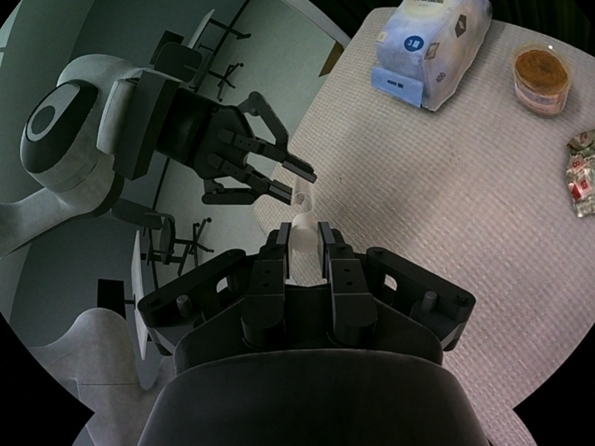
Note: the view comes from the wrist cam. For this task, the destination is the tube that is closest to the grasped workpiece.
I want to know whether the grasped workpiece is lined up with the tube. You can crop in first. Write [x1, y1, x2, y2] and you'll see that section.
[250, 160, 350, 260]
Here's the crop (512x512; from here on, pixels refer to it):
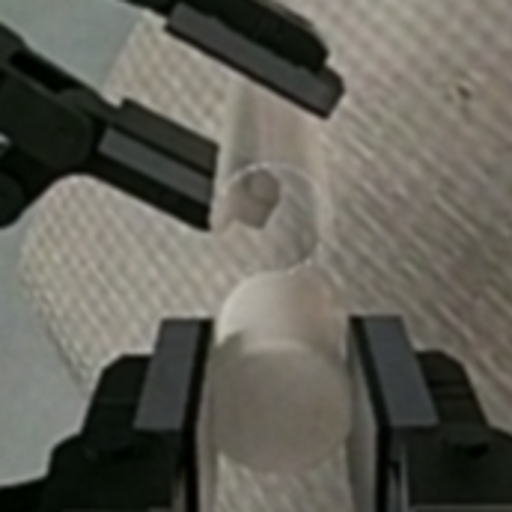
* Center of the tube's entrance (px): (271,221)
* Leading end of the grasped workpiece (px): (276,319)
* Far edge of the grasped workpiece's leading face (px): (277,369)
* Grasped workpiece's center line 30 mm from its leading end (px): (279,413)
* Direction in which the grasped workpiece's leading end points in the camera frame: [0.01, -0.39, 0.92]
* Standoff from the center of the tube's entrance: 23.8 mm
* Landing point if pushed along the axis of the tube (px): (275,262)
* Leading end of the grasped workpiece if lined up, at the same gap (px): (272,274)
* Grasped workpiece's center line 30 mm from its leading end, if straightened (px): (277,414)

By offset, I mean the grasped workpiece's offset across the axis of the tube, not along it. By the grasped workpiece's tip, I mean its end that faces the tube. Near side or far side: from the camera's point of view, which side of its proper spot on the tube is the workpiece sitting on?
Far side

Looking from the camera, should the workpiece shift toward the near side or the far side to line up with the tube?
Near side
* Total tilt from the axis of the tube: 1°
